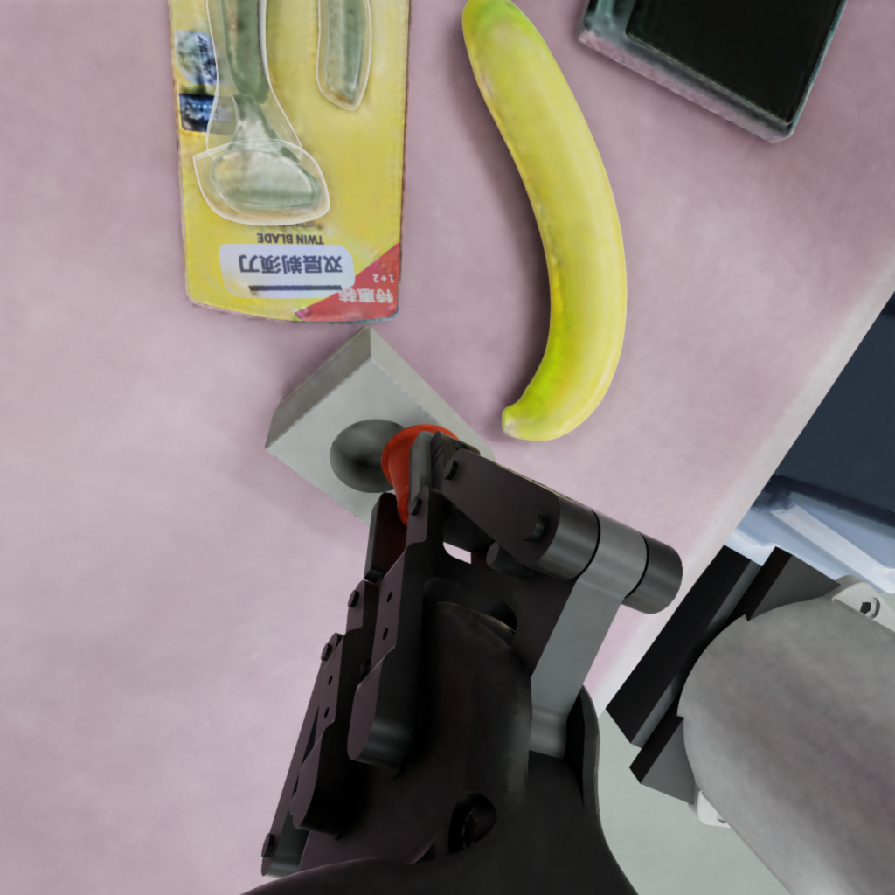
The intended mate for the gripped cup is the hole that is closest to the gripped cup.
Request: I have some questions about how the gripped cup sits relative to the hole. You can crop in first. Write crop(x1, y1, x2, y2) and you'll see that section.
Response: crop(210, 260, 550, 600)
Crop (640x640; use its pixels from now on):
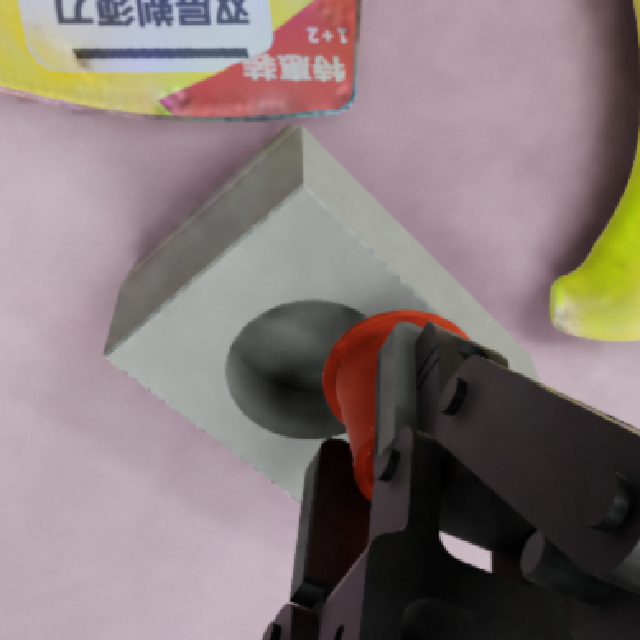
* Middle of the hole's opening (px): (312, 372)
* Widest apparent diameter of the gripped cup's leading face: 158 px
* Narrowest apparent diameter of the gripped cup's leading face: 128 px
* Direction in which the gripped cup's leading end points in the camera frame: [-0.12, -0.55, 0.82]
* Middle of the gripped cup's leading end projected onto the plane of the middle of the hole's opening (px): (398, 353)
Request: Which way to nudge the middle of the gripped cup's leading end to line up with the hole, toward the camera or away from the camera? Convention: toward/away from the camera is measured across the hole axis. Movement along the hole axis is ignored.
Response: Away
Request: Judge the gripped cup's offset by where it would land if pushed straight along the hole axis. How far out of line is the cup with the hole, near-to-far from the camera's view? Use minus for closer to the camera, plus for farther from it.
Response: -2.7 mm
